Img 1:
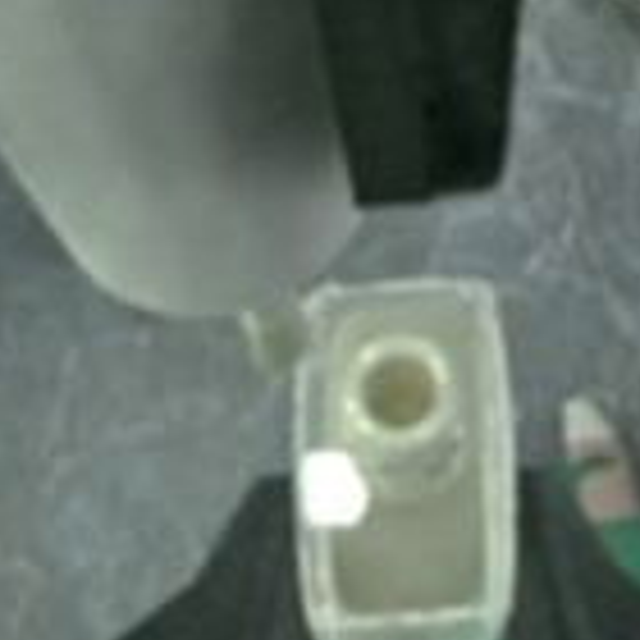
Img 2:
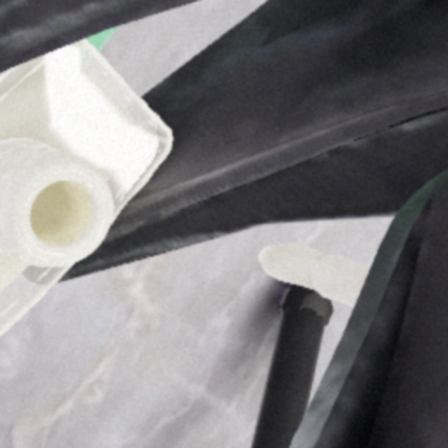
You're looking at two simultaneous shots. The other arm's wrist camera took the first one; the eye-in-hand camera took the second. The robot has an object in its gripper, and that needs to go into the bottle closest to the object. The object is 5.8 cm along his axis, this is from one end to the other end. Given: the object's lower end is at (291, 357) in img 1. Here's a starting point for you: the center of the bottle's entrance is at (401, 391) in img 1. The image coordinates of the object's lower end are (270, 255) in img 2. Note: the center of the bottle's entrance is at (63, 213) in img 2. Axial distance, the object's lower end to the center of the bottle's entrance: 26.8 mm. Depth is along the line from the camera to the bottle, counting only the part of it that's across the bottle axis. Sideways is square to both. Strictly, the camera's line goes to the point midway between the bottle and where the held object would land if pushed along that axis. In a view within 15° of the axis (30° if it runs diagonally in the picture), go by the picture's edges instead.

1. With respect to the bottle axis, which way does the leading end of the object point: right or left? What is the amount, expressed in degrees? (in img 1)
Right, 2°
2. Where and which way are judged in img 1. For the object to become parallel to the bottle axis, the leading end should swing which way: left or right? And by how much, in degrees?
Left, 2°
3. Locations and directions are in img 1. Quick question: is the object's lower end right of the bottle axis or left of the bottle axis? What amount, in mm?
Left, 7.7 mm
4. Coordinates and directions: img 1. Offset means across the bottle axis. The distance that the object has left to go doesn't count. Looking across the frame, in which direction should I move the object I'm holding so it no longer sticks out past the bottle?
To the right.
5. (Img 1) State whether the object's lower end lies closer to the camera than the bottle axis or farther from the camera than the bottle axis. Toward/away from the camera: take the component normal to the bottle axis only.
Closer
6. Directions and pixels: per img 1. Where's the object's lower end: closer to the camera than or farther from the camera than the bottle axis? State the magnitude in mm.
Closer, 4.6 mm
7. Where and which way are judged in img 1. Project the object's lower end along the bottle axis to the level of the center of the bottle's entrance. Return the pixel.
(325, 460)
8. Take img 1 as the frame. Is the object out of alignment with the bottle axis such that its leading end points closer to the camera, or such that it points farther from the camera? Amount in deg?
0°
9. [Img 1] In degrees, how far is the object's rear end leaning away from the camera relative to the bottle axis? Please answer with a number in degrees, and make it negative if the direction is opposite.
0
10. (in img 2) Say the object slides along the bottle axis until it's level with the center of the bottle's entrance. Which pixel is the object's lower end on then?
(145, 217)
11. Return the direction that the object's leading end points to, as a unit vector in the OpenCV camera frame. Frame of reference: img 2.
[-0.53, -0.02, 0.85]
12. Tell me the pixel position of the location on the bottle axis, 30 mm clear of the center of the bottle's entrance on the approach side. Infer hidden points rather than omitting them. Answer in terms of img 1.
(386, 253)
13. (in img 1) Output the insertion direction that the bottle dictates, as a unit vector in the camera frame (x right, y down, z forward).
[-0.01, 0.39, 0.92]
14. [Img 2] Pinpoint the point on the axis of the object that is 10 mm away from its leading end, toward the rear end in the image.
(328, 274)
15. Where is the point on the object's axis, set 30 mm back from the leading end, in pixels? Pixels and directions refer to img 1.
(201, 139)
